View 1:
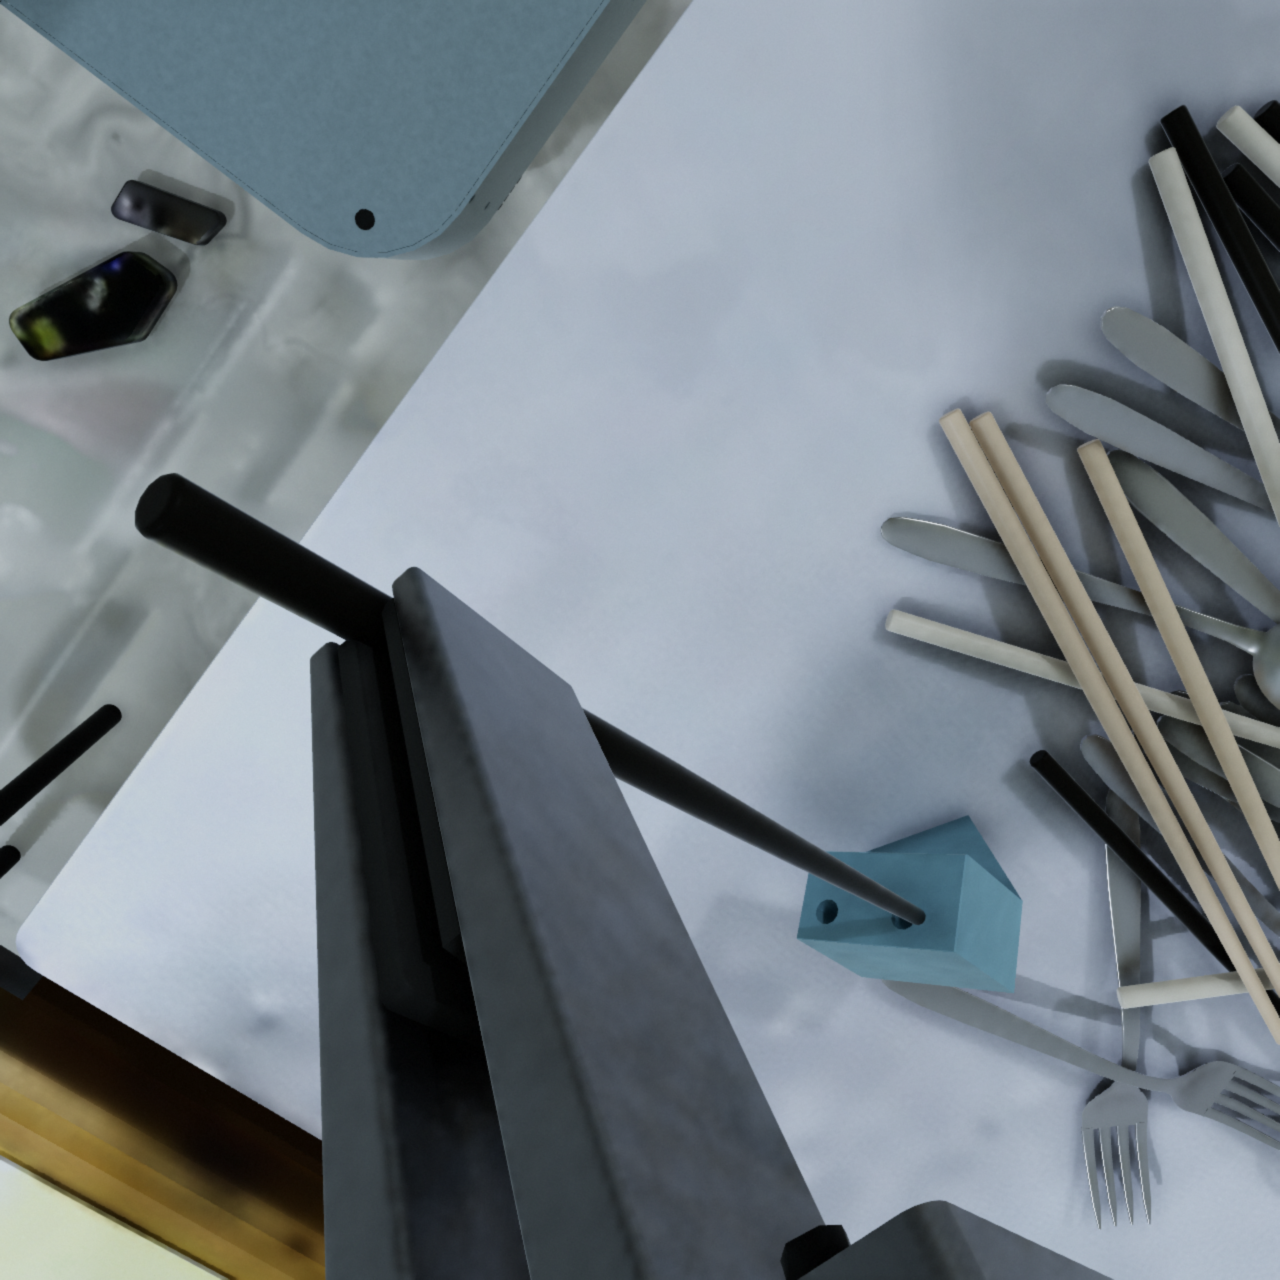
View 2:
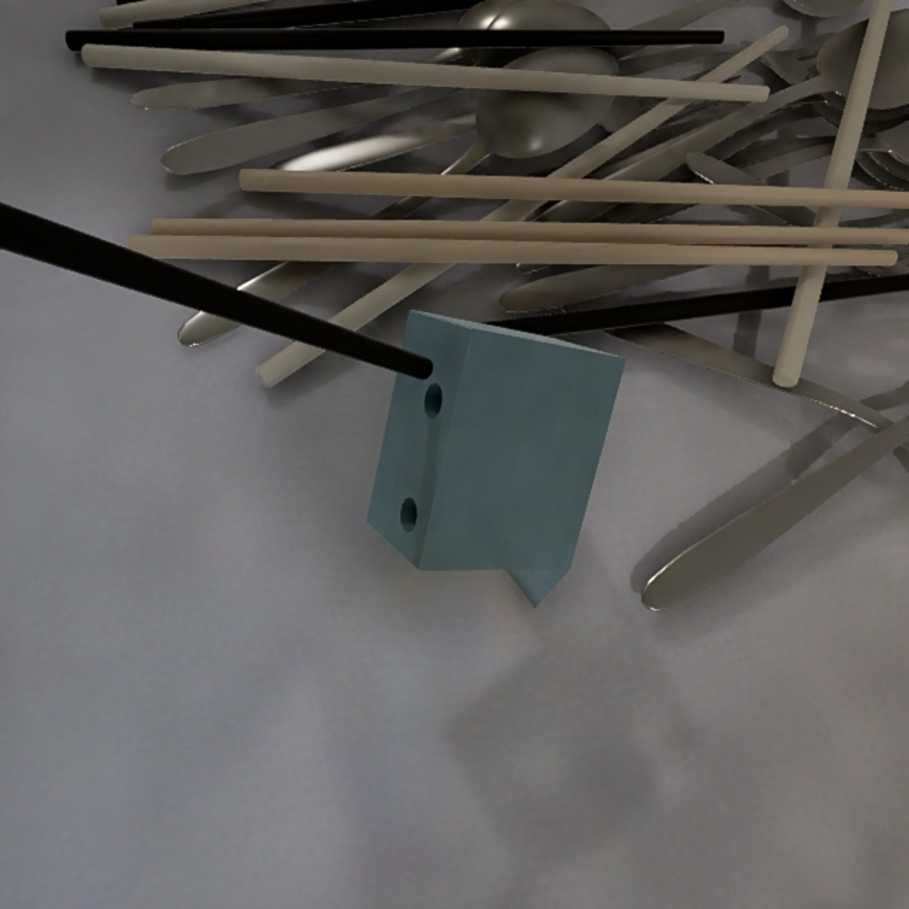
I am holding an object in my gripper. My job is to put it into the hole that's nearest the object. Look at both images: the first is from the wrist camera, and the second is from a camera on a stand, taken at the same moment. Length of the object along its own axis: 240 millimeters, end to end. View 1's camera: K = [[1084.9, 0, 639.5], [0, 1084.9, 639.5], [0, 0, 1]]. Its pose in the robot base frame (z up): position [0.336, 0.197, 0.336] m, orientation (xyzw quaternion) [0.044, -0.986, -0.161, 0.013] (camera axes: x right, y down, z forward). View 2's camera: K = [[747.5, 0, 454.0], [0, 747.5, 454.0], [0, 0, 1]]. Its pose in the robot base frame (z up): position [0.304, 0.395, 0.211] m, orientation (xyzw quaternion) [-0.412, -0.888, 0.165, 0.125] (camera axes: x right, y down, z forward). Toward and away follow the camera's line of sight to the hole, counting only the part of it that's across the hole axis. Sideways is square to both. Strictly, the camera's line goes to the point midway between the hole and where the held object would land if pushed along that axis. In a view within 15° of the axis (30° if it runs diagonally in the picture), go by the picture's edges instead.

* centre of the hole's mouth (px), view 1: (903, 916)
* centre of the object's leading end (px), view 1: (918, 917)
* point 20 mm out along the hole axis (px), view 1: (869, 892)
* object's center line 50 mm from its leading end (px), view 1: (851, 880)
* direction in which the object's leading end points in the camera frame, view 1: [0.51, 0.37, 0.77]
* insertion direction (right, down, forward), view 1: [0.61, 0.48, 0.63]
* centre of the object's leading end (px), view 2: (427, 370)
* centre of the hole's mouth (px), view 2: (433, 400)
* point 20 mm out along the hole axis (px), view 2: (340, 388)
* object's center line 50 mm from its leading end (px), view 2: (179, 286)
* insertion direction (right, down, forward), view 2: [0.85, 0.07, 0.53]
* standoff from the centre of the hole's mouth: 3.1 mm
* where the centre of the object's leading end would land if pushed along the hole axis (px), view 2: (441, 372)
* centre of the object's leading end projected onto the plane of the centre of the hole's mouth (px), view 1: (923, 920)
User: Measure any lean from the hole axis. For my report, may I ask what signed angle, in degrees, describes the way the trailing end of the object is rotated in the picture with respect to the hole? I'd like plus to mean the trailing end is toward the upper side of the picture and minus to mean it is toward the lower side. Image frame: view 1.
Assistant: -2.5°
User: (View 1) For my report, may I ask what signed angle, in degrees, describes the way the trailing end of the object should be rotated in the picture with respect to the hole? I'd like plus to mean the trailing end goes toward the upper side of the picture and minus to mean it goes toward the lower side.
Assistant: +2.5°
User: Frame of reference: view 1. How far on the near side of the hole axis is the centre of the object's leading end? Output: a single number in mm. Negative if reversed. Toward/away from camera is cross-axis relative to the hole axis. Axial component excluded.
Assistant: 5.7
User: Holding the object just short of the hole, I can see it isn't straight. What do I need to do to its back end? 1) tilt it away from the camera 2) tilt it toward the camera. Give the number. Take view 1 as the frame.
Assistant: 1
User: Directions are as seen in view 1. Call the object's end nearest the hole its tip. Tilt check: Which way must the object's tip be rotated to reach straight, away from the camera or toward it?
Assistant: The tip must be rotated 11.4° toward the camera.
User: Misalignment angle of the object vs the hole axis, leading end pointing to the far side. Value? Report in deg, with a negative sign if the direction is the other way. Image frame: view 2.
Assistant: 9.0
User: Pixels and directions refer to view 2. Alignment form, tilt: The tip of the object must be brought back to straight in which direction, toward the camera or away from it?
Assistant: The tip must be brought back 9.0° toward the camera.
